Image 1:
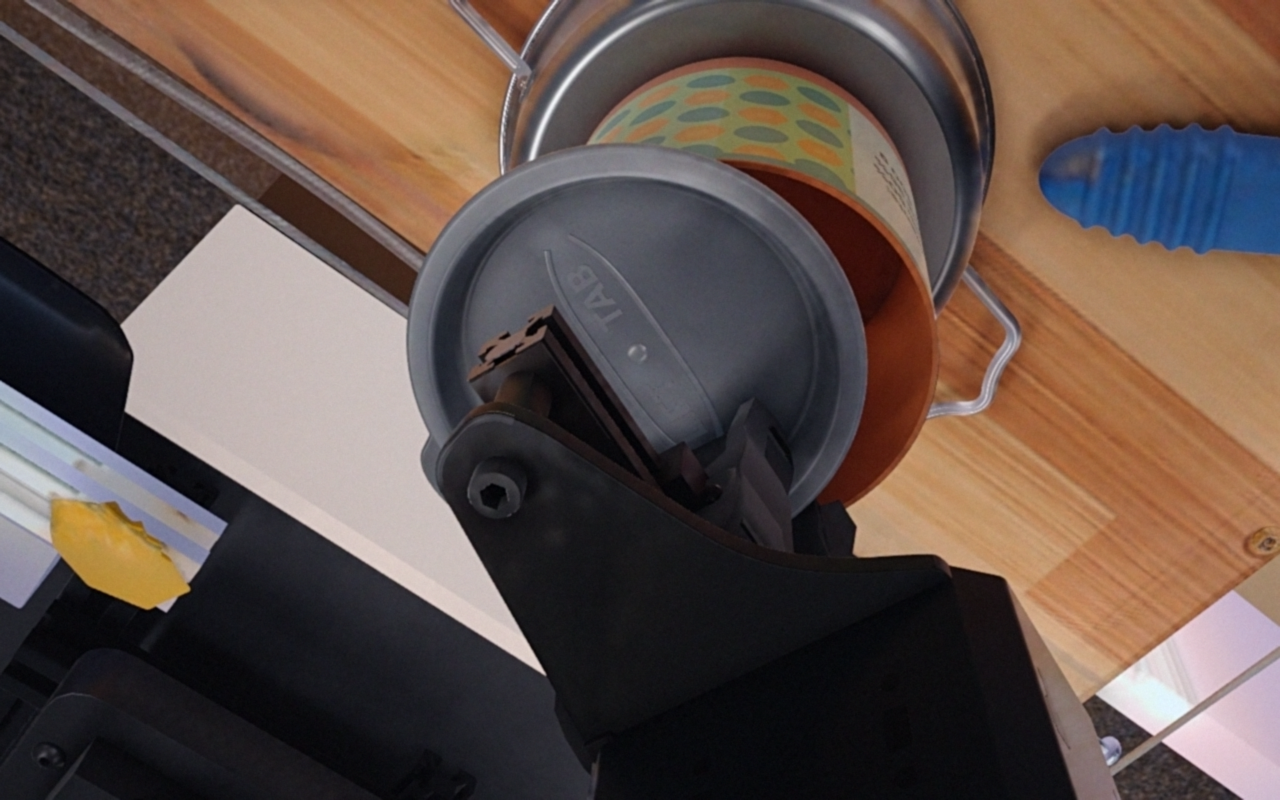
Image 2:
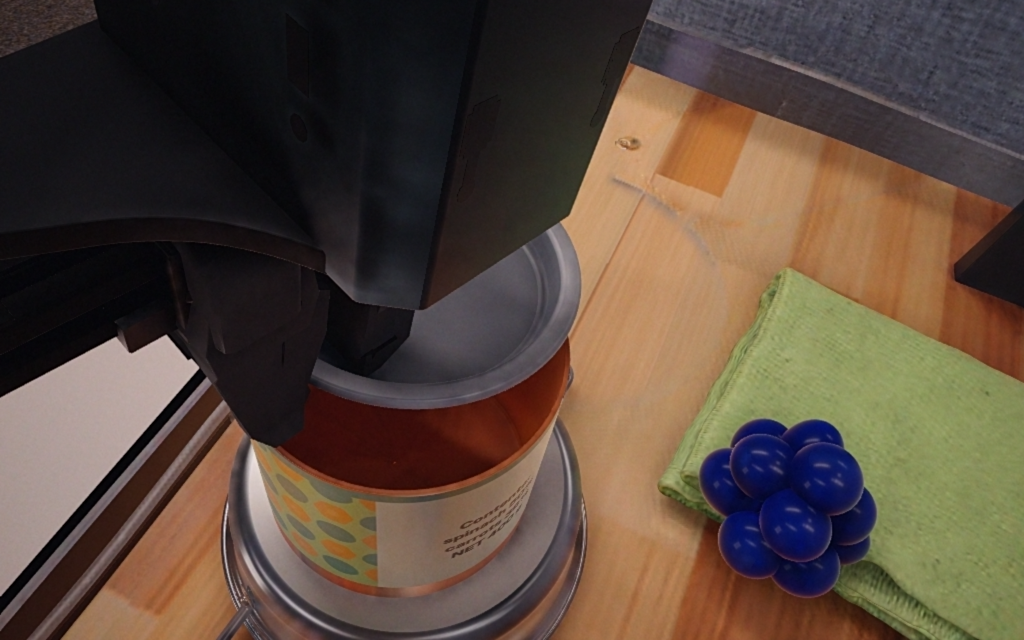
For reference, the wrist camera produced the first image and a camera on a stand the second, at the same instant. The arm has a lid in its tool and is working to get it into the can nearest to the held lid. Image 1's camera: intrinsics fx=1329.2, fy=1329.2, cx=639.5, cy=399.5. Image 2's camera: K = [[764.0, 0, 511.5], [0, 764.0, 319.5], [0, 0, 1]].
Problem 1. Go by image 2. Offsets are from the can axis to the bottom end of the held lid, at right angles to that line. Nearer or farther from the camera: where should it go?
nearer
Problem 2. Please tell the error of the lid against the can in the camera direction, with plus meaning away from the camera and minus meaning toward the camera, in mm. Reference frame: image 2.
+12 mm
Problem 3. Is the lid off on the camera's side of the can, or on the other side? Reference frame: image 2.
the other side
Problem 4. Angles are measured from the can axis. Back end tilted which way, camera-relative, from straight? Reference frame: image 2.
Away from the camera.
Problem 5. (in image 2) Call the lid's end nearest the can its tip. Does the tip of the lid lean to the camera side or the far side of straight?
It leans to the camera side, by 3°.
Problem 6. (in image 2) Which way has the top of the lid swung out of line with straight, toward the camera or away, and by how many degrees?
Away from the camera, 3°
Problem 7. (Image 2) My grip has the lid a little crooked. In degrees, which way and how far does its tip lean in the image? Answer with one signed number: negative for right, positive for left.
2°
